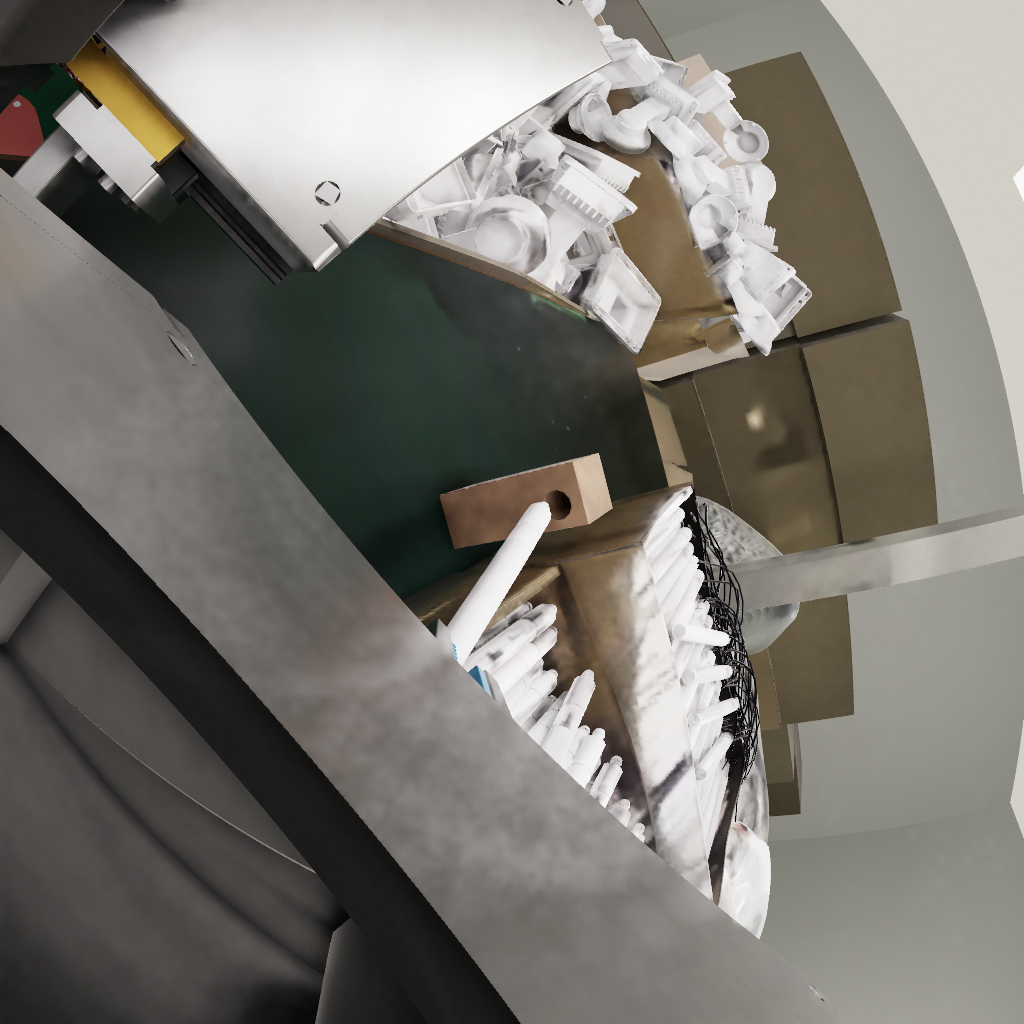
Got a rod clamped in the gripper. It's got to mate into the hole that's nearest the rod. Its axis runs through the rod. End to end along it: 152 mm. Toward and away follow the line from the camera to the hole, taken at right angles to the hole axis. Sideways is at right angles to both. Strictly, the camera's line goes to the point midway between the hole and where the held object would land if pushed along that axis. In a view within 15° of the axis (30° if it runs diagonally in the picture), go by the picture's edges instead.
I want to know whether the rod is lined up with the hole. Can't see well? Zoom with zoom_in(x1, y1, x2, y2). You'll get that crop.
zoom_in(490, 420, 620, 550)
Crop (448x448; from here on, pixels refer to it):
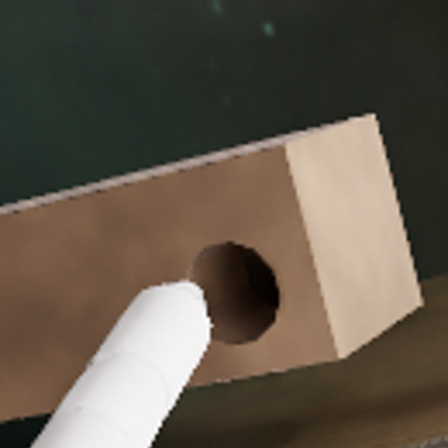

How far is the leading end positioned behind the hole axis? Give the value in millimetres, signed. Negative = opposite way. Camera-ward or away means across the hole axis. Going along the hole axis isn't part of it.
-5.4

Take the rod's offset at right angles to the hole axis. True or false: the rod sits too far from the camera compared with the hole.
False

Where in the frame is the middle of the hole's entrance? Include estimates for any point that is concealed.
(231, 293)

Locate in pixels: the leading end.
(185, 298)

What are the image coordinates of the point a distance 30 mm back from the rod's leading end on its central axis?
(120, 400)

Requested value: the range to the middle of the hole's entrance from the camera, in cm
27.4 cm

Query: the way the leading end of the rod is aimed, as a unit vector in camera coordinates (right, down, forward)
[0.32, -0.43, 0.85]

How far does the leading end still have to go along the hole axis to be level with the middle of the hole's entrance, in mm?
24.4 mm

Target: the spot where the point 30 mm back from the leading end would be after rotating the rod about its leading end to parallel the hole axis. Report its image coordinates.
(84, 347)

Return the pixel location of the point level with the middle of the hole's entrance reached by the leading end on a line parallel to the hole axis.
(253, 265)
